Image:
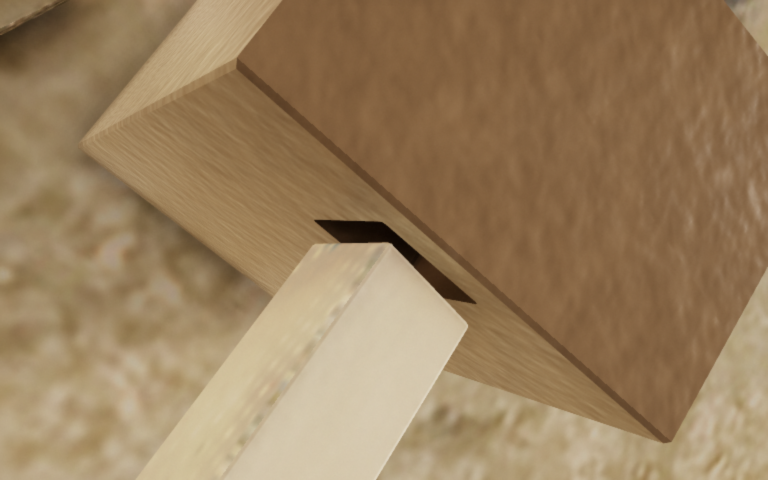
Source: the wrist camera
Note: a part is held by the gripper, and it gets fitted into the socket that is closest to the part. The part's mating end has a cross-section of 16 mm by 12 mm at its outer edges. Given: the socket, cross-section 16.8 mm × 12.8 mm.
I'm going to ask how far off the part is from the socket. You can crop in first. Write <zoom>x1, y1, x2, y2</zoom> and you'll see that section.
<zoom>210, 110, 580, 480</zoom>
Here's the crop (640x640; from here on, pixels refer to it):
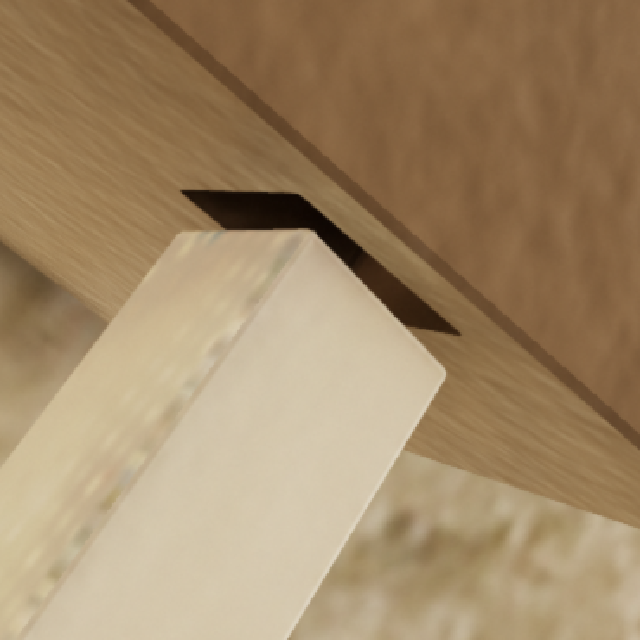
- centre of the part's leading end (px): (310, 290)
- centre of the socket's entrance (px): (312, 258)
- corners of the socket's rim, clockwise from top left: (177, 189), (298, 193), (465, 336), (323, 310)
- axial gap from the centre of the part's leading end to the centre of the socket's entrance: 2.5 mm
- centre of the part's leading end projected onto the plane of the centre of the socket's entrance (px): (336, 253)
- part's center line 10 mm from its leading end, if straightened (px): (206, 443)
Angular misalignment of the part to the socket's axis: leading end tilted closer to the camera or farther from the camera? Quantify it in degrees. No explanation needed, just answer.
4.3° farther
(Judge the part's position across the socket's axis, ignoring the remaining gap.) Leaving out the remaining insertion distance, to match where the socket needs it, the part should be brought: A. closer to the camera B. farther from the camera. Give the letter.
B
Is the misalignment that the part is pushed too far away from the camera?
No
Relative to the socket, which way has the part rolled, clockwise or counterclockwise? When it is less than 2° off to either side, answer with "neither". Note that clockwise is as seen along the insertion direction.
neither
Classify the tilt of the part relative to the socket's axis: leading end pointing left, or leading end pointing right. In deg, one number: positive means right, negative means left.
0.7
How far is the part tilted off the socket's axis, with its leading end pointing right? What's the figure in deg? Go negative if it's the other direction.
0.7
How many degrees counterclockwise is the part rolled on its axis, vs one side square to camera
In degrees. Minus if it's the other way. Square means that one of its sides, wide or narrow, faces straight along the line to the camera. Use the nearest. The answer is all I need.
-24.3
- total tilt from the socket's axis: 4.3°
